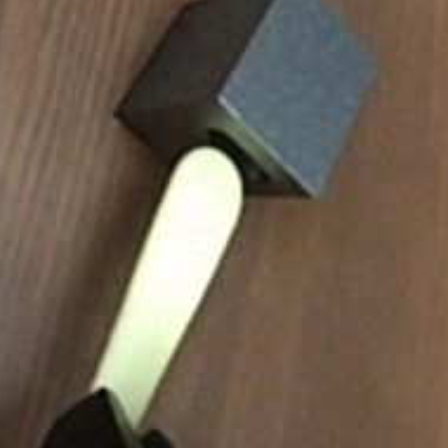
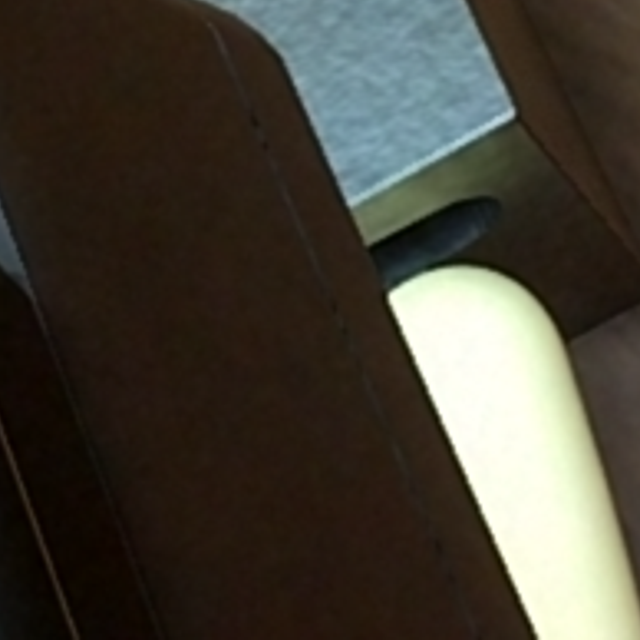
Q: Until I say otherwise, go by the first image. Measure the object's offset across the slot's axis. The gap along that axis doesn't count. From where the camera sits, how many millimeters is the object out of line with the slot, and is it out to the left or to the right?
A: 3.8 mm, to the left
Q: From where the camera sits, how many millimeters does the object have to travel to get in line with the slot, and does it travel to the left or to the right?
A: 3.8 mm, to the right
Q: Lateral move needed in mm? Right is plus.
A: 3.8 mm
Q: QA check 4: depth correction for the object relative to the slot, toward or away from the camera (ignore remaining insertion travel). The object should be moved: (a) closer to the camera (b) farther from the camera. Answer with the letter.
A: a
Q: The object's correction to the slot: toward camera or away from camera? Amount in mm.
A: Toward camera, 5.4 mm.
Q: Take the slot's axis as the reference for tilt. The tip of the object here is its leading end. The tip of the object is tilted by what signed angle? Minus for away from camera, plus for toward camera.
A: -8°
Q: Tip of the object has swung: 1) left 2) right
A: 1
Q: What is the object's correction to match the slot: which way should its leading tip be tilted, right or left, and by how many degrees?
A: Right, 5 degrees
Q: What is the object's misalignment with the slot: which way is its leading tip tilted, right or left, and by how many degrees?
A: Left, 5 degrees
